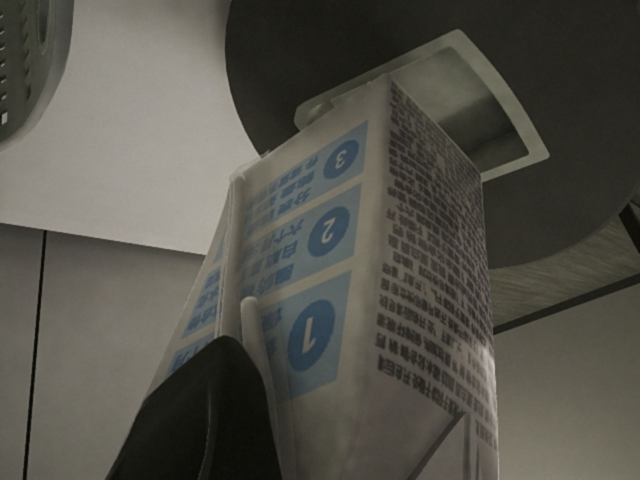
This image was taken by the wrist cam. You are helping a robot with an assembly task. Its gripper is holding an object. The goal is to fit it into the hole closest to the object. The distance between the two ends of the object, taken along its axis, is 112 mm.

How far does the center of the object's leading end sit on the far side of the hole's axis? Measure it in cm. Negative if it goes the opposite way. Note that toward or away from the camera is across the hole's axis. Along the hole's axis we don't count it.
-0.10
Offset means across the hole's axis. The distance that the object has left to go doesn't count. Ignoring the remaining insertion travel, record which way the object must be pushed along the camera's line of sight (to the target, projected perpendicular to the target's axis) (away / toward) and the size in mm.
Away, 1.0 mm
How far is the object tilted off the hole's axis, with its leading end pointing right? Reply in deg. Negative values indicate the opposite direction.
-13
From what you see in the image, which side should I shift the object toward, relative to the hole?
The right
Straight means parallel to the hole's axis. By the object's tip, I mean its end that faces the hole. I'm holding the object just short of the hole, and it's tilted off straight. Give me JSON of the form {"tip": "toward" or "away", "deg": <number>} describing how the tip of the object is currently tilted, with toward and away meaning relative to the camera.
{"tip": "away", "deg": 13}
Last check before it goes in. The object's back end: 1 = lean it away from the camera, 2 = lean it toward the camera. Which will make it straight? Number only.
1
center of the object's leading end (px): (346, 170)
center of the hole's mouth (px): (403, 136)
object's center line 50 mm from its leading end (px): (318, 300)
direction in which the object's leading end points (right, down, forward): [0.17, -0.70, 0.69]
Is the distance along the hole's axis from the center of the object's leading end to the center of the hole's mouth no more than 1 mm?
no
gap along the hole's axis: 2.68 cm
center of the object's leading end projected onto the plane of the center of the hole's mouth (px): (379, 119)
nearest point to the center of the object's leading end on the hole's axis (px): (373, 189)
